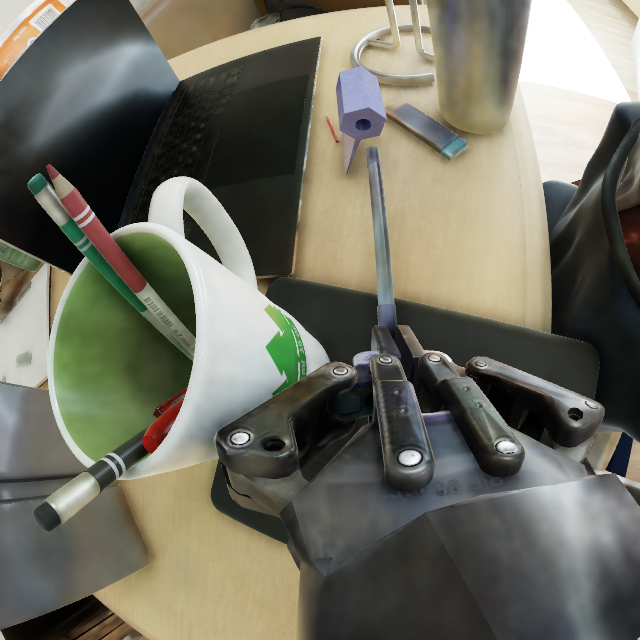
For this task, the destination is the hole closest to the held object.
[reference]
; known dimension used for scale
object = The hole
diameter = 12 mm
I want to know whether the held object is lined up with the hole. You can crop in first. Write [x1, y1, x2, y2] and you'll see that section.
[320, 80, 420, 180]
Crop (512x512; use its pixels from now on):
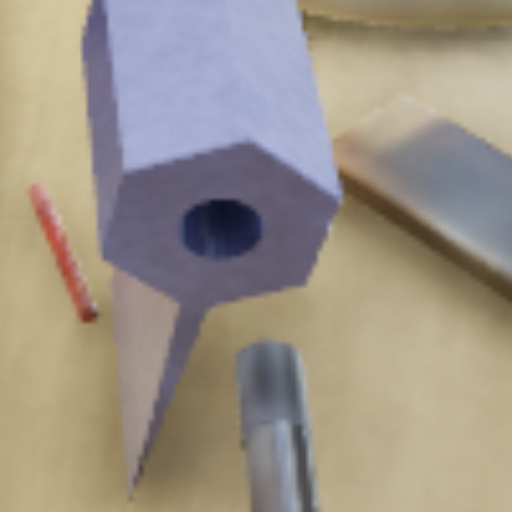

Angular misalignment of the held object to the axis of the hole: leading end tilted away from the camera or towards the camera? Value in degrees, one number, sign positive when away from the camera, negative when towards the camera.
-1

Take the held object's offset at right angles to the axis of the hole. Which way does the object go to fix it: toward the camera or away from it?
Toward the camera, 2.9 mm.

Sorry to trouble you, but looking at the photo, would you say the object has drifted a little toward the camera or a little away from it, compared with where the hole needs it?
away

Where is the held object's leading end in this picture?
(267, 356)

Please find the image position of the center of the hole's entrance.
(220, 229)

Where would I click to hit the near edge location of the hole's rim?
(215, 199)

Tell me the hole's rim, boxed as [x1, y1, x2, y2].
[177, 198, 263, 259]

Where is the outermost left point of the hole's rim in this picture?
(177, 235)

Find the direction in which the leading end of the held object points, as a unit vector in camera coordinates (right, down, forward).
[-0.01, -0.98, 0.22]

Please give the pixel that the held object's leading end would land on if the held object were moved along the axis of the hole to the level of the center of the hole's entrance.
(248, 241)
